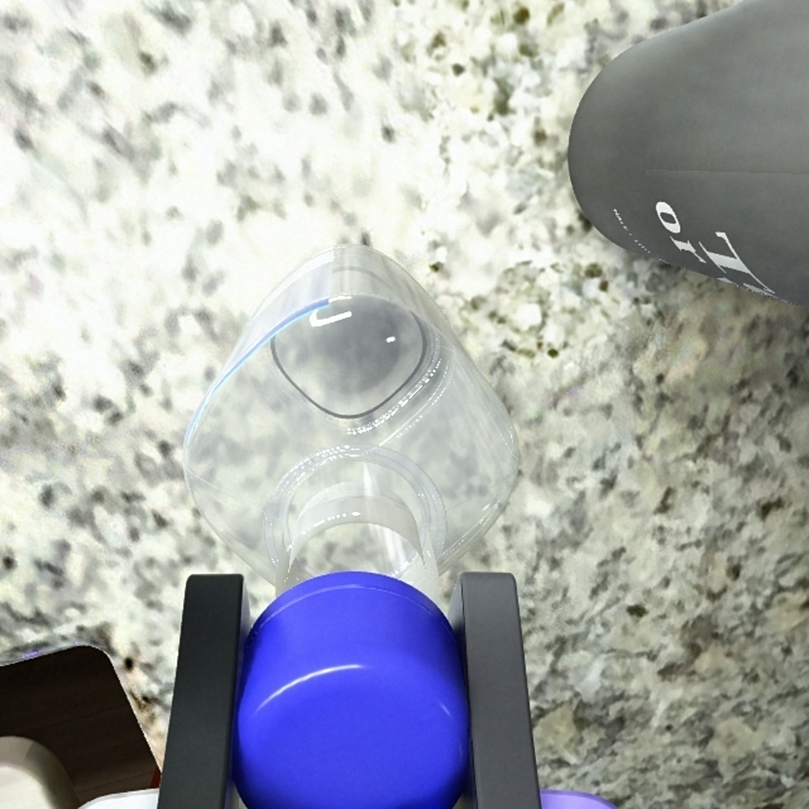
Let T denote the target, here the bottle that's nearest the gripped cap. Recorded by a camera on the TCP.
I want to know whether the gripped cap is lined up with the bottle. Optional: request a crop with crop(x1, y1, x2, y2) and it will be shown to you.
crop(180, 400, 560, 780)
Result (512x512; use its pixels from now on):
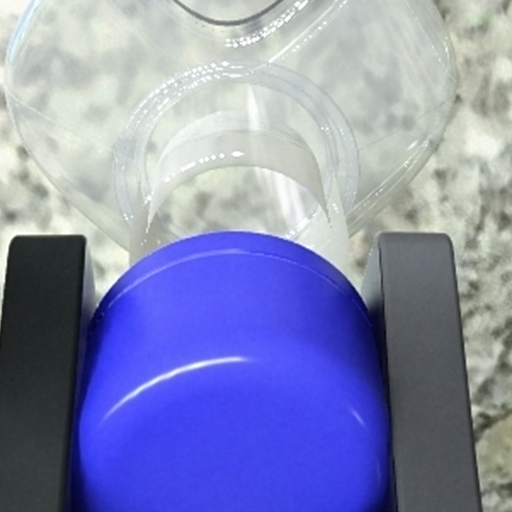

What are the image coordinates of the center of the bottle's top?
[239, 253]

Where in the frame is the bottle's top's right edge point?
[350, 248]

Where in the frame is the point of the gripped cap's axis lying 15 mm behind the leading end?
[233, 460]

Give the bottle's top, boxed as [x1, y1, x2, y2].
[127, 150, 349, 350]

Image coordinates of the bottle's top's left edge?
[127, 257]

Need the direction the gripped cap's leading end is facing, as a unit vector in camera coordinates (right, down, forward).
[-0.08, -0.28, 0.96]

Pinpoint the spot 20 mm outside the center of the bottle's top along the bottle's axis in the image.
[243, 353]

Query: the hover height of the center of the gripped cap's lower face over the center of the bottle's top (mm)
15.9 mm

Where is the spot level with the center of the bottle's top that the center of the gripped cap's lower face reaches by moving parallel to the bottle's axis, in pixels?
[230, 282]

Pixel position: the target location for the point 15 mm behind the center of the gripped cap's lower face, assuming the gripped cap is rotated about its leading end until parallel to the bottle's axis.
[233, 461]

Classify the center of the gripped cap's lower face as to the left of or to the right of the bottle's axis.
Left

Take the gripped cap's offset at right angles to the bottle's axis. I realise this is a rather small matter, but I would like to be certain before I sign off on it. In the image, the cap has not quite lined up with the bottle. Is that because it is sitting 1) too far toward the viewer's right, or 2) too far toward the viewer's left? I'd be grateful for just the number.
2

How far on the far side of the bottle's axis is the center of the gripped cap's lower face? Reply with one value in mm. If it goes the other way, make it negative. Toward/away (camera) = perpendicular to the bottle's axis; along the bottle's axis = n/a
+3.7

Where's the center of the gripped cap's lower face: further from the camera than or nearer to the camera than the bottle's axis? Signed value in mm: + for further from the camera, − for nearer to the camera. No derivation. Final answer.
+3.7
